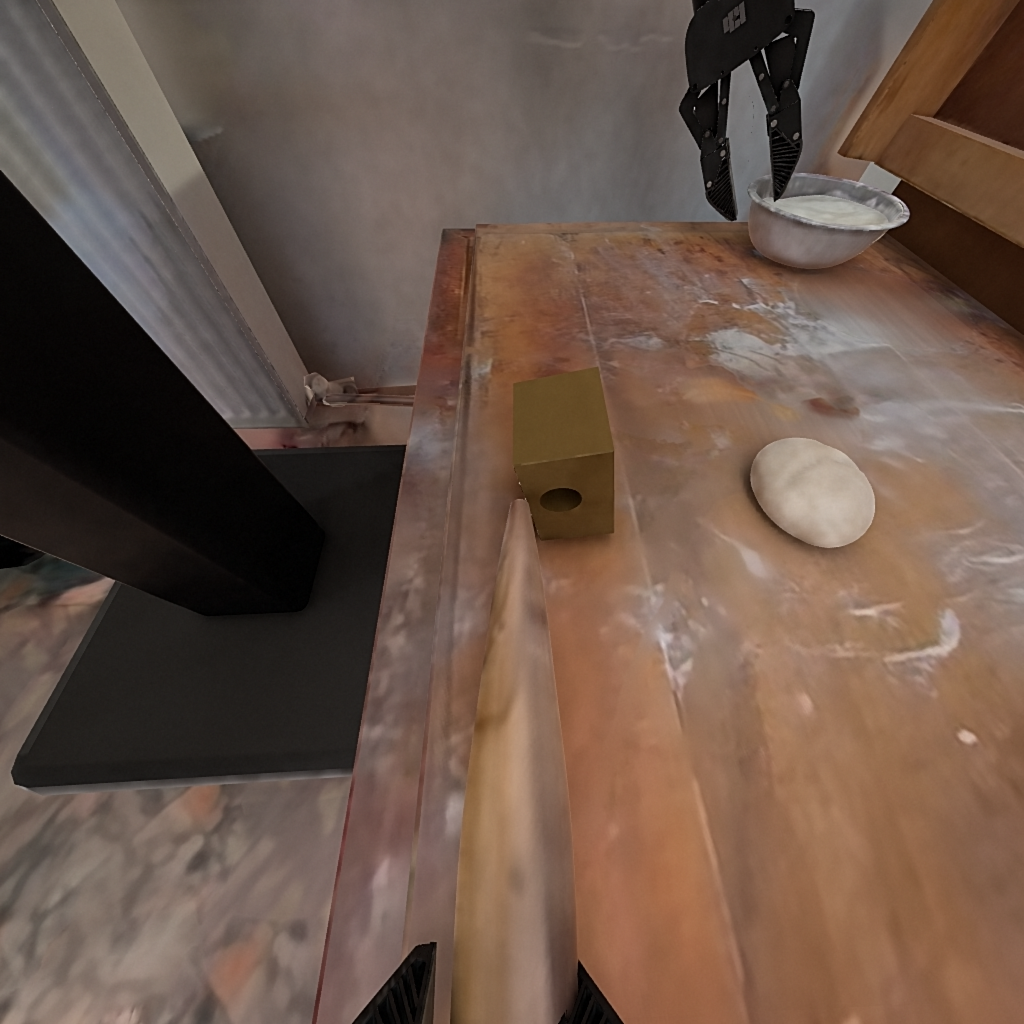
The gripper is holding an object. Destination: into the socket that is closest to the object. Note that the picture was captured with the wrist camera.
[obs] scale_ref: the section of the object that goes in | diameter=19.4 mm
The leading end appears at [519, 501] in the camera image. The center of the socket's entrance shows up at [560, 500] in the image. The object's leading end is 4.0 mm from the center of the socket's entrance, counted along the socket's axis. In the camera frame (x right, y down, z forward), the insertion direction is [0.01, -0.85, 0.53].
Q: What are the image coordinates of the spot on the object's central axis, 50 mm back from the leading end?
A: [518, 605]
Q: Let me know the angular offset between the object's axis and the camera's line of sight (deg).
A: 56 deg
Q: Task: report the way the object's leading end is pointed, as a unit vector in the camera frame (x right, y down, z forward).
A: [0.02, -0.84, 0.54]
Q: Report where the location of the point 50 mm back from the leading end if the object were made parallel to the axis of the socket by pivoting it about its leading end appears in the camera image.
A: [520, 605]
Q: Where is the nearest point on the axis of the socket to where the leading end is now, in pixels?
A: [561, 507]
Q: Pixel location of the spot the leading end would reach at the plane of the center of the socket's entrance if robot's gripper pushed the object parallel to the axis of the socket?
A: [519, 494]
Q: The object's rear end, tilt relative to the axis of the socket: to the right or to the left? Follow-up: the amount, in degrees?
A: Left, 1 deg
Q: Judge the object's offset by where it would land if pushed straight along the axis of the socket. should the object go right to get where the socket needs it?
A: yes
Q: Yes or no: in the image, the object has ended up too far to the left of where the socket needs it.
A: Yes
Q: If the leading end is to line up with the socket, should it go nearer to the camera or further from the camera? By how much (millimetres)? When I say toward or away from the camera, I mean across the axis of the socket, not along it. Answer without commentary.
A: Further, 6.8 mm
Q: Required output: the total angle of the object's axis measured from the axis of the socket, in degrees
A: 1 deg
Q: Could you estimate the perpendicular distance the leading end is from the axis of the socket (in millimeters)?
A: 20.8 mm
